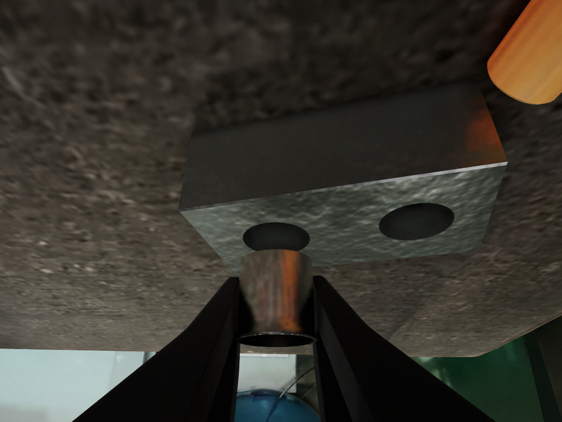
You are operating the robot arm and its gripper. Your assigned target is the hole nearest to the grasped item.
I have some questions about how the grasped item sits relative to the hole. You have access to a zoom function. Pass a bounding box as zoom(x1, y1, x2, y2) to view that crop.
zoom(130, 120, 410, 400)
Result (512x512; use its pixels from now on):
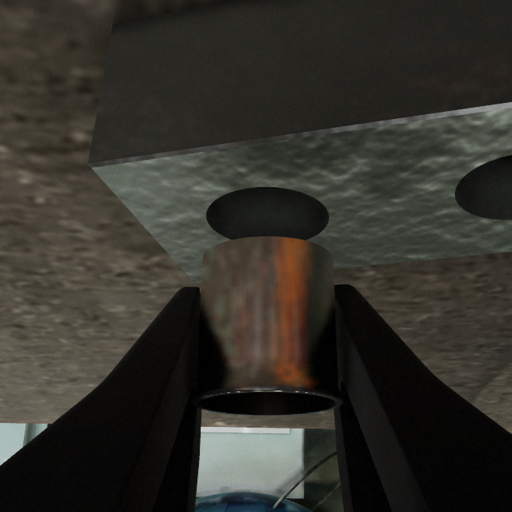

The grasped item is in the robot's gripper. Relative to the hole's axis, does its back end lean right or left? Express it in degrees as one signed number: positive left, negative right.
-1

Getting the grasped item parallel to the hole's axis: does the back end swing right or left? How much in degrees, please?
left, 1°

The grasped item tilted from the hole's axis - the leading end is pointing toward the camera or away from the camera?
toward

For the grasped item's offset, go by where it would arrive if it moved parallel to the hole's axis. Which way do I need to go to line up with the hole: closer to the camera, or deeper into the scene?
Deeper into the scene.

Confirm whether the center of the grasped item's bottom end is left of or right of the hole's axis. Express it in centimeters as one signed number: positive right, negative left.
0.02

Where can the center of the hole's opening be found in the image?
(267, 218)

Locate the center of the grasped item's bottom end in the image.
(267, 259)

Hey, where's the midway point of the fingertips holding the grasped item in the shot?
(266, 315)

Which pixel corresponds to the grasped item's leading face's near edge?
(268, 235)

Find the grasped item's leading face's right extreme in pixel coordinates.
(332, 259)

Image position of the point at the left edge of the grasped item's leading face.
(202, 259)

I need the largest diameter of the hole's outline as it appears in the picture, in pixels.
123 px

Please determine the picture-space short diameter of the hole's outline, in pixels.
59 px

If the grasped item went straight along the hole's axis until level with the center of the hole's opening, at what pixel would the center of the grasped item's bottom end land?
(269, 179)

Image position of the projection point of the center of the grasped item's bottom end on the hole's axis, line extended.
(266, 294)
